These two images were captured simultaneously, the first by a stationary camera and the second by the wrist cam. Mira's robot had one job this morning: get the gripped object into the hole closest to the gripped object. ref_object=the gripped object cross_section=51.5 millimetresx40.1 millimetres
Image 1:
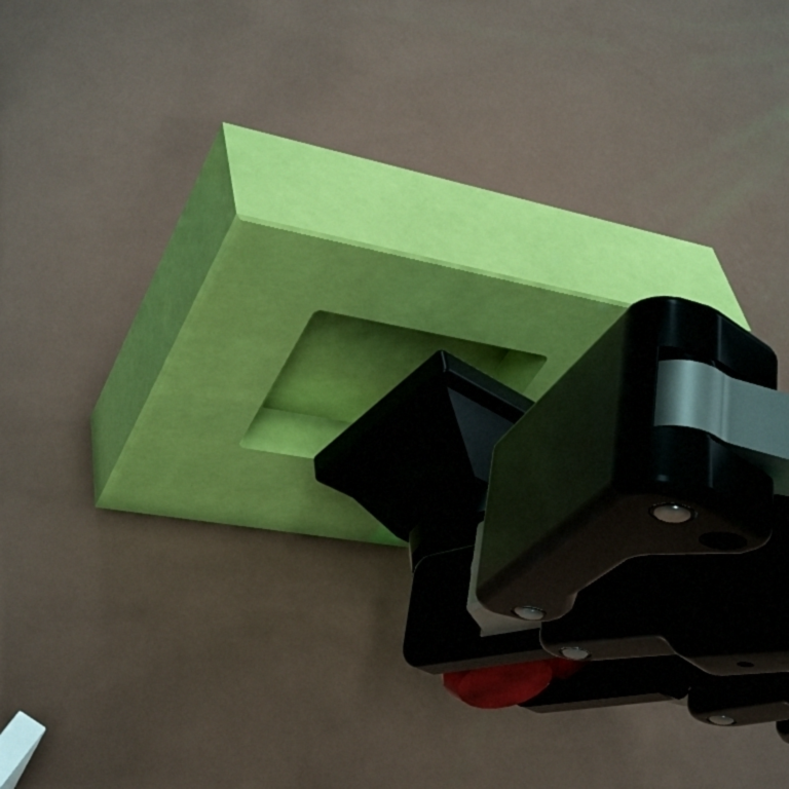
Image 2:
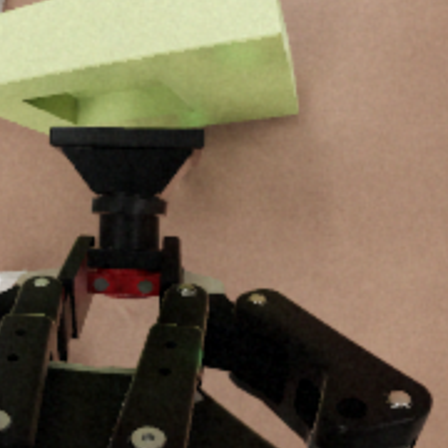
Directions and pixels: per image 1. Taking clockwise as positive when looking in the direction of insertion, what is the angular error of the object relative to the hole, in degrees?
17°

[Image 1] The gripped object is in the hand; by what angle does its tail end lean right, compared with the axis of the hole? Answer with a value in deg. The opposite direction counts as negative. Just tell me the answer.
-2

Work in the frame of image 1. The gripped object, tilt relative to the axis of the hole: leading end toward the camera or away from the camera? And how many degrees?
away, 3°

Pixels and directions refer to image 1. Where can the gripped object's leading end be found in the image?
(461, 448)

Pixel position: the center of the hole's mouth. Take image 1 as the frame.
(392, 402)

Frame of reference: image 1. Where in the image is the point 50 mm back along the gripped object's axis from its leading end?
(506, 645)

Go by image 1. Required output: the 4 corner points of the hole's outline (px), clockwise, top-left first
(315, 309), (549, 356), (457, 480), (237, 446)

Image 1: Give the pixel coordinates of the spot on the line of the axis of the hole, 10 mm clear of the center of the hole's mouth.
(400, 436)

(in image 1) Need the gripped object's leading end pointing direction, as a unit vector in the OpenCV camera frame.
[-0.14, -0.72, 0.68]

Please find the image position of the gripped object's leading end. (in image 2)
(131, 139)

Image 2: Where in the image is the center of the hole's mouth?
(111, 105)

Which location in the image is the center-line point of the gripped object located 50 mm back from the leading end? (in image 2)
(127, 277)

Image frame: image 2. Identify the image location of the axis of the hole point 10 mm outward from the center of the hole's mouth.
(111, 130)

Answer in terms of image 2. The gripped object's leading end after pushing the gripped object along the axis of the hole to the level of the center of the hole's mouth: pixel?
(130, 98)

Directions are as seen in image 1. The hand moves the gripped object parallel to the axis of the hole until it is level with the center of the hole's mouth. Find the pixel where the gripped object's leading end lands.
(447, 393)
